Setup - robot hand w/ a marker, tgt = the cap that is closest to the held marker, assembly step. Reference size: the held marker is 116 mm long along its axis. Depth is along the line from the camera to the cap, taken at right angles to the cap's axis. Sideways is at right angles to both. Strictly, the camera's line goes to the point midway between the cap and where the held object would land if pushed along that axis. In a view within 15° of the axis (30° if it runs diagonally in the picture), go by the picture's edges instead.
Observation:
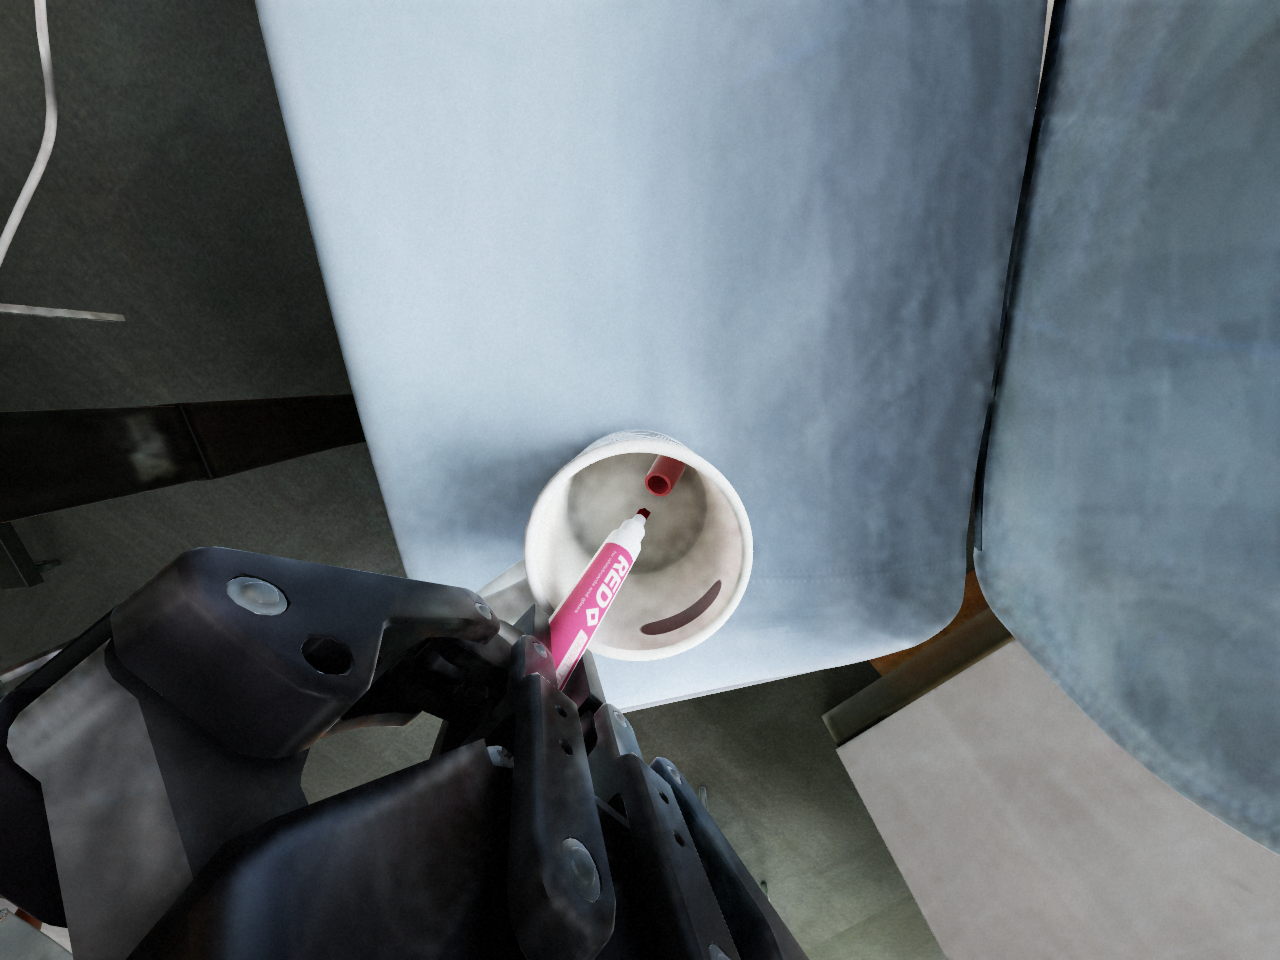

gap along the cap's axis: 25.5 mm
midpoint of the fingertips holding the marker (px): (543, 650)
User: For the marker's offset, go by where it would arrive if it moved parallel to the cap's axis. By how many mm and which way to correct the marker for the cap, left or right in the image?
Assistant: 1.9 mm left
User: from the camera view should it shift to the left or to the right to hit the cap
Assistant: to the left
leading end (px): (646, 510)
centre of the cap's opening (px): (657, 484)
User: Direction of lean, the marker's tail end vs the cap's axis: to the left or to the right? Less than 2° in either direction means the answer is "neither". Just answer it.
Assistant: neither
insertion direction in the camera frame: [0.37, -0.52, 0.77]
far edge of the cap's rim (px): (653, 492)
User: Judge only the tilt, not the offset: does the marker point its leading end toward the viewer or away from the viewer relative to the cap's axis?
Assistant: toward
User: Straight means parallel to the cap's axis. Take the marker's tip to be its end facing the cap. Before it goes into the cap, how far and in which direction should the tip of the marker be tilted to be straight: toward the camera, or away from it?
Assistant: 2° away from the camera
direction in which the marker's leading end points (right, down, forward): [0.39, -0.54, 0.75]
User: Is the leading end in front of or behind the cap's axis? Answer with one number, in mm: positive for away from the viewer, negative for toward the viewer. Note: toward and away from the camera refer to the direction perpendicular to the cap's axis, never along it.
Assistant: -2.2
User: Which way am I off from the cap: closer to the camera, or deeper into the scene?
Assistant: Closer to the camera.
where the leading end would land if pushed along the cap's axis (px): (662, 484)
